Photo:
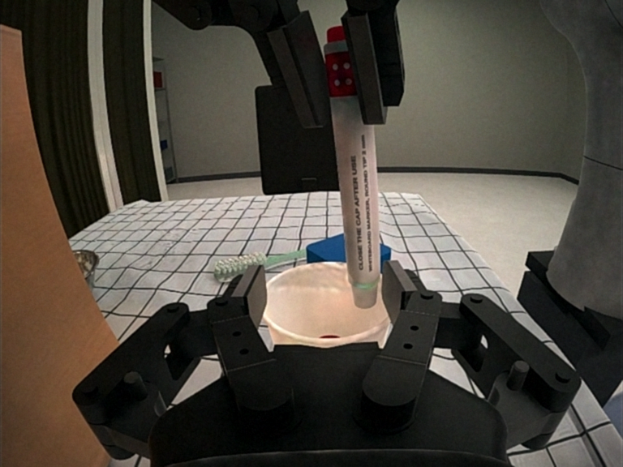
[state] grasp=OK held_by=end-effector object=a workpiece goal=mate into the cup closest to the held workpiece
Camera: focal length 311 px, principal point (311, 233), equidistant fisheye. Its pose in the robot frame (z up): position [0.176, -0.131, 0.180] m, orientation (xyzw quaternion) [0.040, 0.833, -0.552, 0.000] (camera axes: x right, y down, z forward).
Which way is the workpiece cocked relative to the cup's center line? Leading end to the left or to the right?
right
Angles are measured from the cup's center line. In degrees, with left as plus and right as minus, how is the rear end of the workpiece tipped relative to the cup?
+4°
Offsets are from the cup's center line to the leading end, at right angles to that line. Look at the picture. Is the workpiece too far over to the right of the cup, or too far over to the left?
right
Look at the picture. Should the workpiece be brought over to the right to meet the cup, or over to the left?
left
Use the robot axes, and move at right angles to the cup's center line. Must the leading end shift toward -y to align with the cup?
yes
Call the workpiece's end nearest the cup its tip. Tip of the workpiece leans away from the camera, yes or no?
Yes
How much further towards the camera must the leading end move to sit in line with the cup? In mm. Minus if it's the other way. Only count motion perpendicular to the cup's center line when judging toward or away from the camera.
-13.0
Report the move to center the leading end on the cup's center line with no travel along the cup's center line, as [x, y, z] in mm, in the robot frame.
[16.2, -16.0, 0.0]
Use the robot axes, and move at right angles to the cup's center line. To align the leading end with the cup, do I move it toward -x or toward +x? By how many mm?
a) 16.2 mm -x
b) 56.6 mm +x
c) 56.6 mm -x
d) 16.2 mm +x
d
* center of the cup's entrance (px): (328, 294)
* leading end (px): (365, 301)
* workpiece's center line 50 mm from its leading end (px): (360, 205)
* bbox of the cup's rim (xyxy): [262, 263, 393, 338]
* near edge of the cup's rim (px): (323, 339)
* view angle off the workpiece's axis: 50°
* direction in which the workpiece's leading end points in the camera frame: [0.13, 0.89, 0.44]
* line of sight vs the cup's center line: 56°
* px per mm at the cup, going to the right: 1.9
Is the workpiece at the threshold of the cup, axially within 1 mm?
no
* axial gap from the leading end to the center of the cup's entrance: 4.7 mm
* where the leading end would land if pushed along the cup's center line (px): (364, 309)
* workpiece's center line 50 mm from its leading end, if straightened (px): (368, 202)
